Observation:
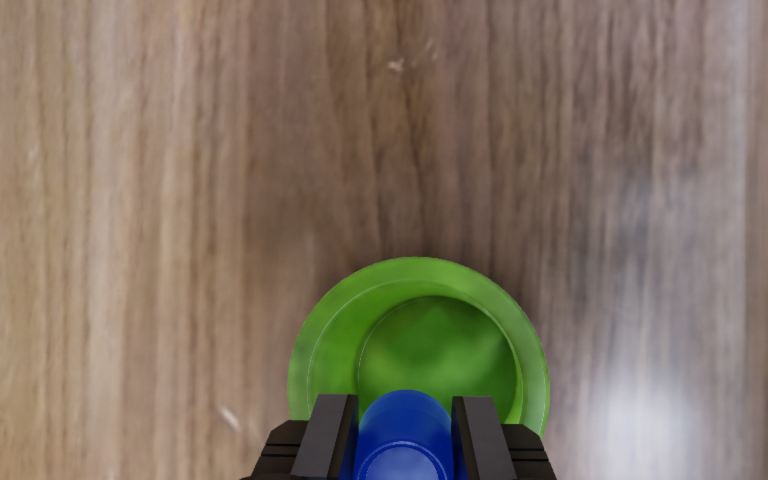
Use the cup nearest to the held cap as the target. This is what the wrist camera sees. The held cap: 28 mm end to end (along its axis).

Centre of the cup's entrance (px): (414, 389)
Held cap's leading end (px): (406, 436)
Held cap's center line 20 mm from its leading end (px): (403, 471)
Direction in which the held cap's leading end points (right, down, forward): [0.05, -0.07, 1.00]
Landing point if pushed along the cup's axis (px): (408, 434)
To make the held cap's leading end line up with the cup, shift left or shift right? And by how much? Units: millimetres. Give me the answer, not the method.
Right, 1.2 mm
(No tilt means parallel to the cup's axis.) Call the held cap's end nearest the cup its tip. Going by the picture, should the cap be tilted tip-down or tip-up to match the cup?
tip-down
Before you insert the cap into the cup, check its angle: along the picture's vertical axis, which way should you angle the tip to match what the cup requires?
Down
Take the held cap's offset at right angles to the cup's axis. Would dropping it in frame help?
No
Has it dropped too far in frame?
Yes
